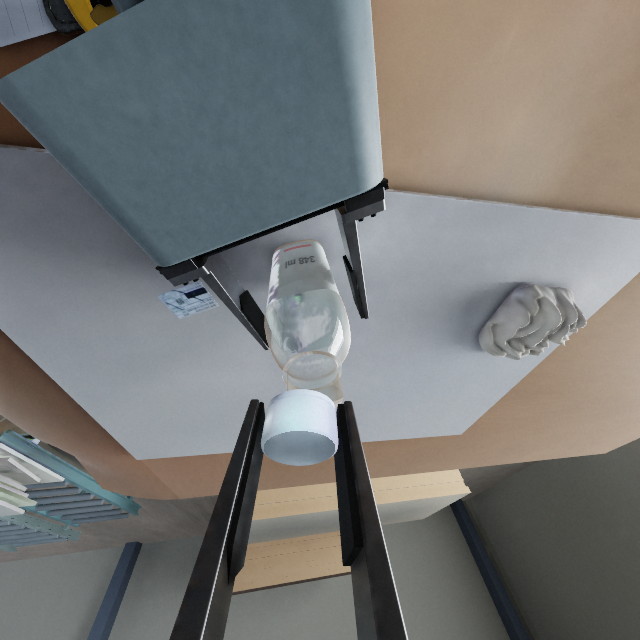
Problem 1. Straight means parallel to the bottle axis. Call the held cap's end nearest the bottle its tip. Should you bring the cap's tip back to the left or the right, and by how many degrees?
The left, 5°
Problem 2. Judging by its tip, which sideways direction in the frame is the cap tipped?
Right
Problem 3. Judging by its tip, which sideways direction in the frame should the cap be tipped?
Left
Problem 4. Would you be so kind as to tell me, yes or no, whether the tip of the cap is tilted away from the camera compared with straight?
Yes
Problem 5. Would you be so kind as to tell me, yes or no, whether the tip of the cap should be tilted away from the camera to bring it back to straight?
No
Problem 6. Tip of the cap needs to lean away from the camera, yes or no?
No
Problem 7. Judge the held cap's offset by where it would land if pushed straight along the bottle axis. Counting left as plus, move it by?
-8.3 mm
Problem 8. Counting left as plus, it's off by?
8.3 mm
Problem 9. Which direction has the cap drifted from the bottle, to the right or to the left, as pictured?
It has drifted to the left.
